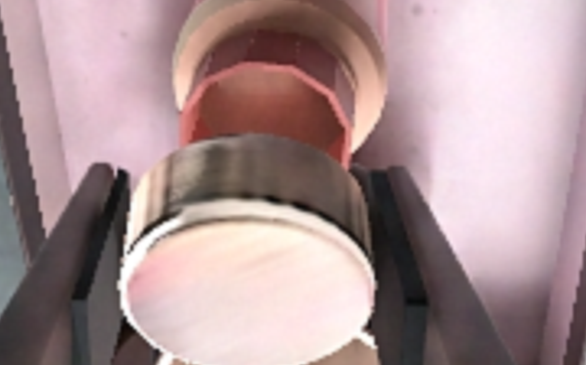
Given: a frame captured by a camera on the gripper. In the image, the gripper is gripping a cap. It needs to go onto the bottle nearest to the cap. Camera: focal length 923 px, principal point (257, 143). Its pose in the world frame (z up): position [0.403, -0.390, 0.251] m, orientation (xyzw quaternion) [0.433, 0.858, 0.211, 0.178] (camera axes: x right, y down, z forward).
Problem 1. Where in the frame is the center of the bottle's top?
(264, 141)

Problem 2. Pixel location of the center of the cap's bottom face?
(249, 215)

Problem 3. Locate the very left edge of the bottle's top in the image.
(178, 121)

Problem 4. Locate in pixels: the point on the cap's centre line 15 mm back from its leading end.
(247, 284)

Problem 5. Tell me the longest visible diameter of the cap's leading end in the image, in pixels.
236 px

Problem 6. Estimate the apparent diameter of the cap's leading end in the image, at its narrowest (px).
158 px

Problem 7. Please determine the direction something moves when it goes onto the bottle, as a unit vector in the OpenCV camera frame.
[0.12, -0.52, 0.85]

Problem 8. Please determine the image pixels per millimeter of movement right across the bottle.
5.0

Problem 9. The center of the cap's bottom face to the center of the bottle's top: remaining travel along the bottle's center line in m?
0.026 m

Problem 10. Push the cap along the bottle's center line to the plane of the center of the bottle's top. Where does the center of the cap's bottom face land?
(266, 139)

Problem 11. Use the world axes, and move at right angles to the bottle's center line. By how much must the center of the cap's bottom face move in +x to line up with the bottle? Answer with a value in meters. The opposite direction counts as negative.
0.001

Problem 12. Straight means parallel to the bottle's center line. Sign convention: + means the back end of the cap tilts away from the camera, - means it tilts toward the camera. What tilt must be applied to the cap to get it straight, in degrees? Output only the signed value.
-11

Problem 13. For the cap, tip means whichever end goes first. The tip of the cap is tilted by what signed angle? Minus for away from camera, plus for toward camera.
+11°

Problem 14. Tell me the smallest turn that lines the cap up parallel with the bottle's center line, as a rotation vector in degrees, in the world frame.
[12, -6, 0]

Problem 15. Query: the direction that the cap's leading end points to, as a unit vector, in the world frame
[-0.11, -0.21, -0.97]
